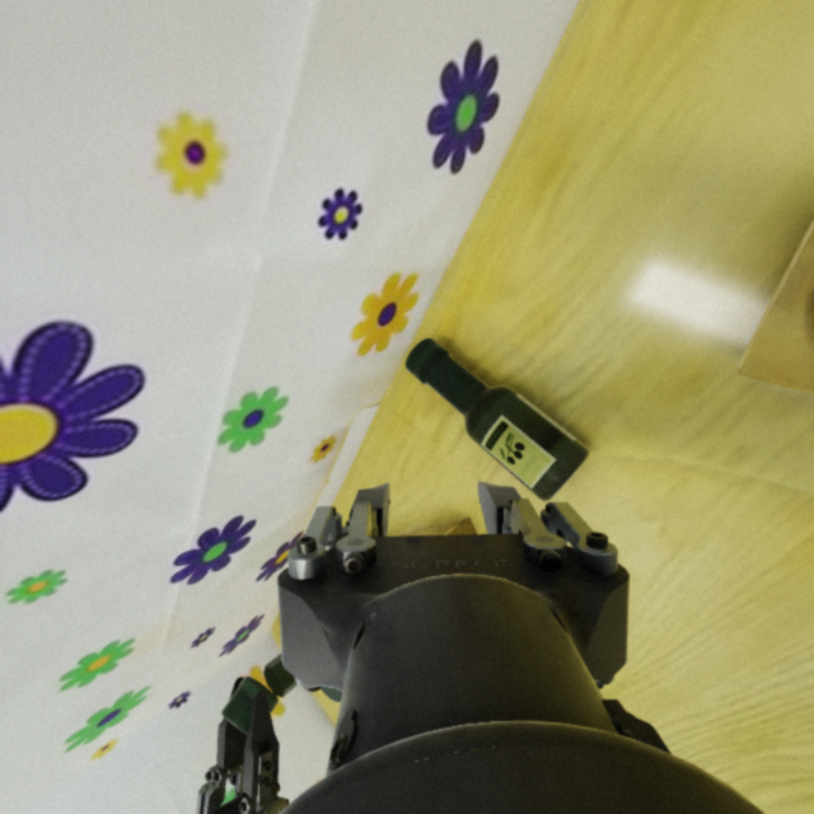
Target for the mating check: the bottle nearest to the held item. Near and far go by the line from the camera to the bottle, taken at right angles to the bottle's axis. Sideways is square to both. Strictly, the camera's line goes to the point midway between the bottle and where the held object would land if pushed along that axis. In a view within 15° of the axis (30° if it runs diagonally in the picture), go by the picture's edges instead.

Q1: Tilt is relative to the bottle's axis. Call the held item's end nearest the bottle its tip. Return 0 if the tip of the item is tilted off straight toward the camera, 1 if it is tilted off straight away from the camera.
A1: 0

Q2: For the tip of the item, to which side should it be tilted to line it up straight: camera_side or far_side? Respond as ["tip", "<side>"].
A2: ["tip", "far_side"]

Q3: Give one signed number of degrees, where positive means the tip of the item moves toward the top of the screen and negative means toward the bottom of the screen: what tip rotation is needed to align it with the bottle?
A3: -20

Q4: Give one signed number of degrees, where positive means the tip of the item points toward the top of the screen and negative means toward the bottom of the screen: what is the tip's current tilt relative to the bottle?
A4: 20

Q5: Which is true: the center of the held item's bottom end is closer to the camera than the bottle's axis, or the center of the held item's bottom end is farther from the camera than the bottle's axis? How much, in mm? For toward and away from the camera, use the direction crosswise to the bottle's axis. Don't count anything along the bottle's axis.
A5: Hard to tell from this view: probably between 0.0 mm and 10.0 mm farther. A closer look or another angle would help.

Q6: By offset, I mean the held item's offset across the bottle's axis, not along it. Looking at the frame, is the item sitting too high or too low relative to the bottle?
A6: Too high

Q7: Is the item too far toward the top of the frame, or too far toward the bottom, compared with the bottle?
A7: Too far toward the top
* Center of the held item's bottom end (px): x=263, y=686
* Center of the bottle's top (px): x=273, y=681
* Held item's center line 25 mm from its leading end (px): x=240, y=721
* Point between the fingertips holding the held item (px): x=250, y=684
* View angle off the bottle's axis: 68°
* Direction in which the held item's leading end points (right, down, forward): [0.48, -0.63, 0.61]
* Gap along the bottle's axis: 6.6 mm
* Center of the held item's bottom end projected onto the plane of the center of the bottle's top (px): x=270, y=680
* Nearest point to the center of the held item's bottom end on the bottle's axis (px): x=266, y=687
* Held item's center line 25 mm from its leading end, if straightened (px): x=234, y=710
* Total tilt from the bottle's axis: 27°
